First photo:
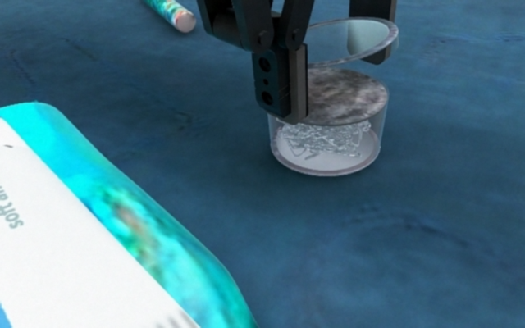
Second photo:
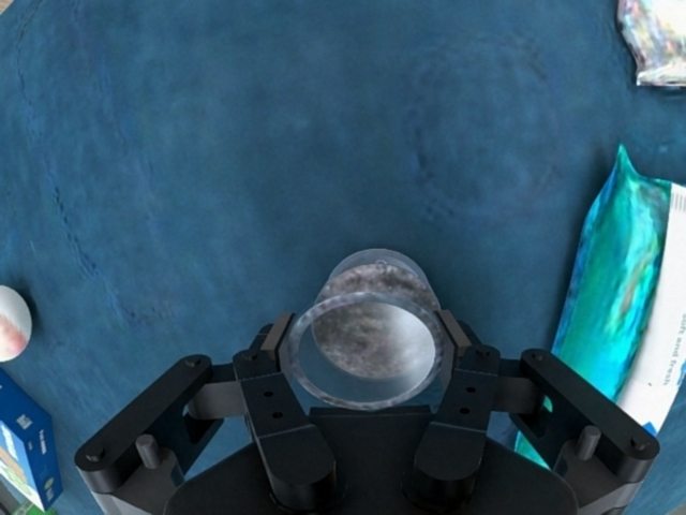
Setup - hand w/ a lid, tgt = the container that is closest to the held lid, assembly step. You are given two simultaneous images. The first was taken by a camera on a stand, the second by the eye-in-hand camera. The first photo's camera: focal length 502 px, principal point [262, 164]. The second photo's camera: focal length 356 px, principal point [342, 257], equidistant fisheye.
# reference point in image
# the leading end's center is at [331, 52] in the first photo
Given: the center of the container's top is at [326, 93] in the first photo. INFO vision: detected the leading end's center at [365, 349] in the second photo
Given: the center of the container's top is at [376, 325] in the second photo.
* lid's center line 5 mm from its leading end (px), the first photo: [329, 41]
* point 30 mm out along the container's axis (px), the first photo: [328, 33]
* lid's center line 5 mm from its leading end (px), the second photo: [365, 357]
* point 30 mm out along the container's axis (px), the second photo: [374, 362]
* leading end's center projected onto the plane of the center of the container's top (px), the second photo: [367, 327]
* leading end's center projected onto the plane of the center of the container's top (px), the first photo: [329, 89]
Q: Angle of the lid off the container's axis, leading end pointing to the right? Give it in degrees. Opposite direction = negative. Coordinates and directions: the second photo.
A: -4.1
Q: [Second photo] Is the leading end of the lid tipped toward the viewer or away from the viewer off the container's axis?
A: toward
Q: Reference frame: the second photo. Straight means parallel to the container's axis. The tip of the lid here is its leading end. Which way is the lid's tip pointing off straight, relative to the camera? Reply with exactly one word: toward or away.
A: toward
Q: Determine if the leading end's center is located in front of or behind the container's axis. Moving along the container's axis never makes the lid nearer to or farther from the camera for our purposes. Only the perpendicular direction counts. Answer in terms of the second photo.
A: behind
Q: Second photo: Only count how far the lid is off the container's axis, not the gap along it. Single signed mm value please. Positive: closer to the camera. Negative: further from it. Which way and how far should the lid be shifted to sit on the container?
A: 1.2
